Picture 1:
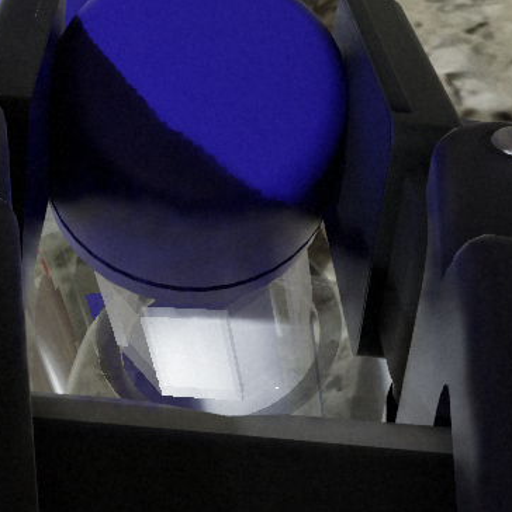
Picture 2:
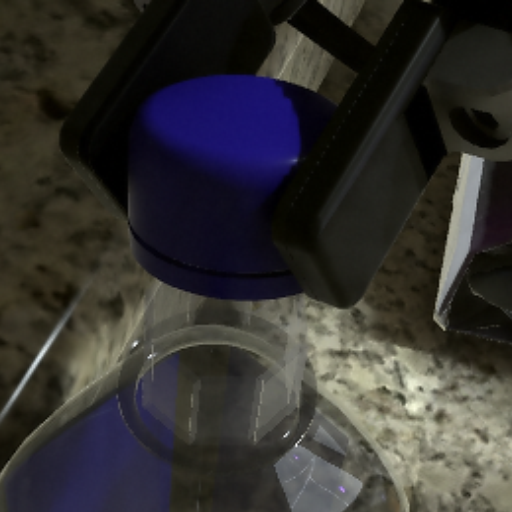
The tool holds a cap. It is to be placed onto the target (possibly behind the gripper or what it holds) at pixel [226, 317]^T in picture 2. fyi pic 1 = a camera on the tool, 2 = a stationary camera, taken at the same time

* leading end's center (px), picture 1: (186, 174)
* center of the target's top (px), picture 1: (197, 237)
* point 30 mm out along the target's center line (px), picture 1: (156, 48)
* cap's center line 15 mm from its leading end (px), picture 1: (196, 99)
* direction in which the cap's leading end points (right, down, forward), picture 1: [0.01, 0.52, 0.85]
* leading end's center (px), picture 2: (241, 241)
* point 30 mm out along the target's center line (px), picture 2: (242, 174)
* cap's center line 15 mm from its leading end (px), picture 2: (244, 145)
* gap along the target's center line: 14 mm
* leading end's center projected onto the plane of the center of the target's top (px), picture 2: (233, 303)
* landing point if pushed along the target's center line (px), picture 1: (203, 255)

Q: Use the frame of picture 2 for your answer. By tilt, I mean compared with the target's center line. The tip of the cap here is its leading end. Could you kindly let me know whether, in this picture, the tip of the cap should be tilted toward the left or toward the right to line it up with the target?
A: The tip should be tilted toward the left.

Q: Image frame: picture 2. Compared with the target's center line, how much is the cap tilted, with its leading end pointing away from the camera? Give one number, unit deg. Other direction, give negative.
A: -18

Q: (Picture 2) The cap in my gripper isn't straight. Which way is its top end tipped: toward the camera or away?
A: Away from the camera.

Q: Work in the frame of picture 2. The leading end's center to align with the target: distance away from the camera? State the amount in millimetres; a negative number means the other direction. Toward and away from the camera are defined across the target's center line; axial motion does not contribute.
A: -3
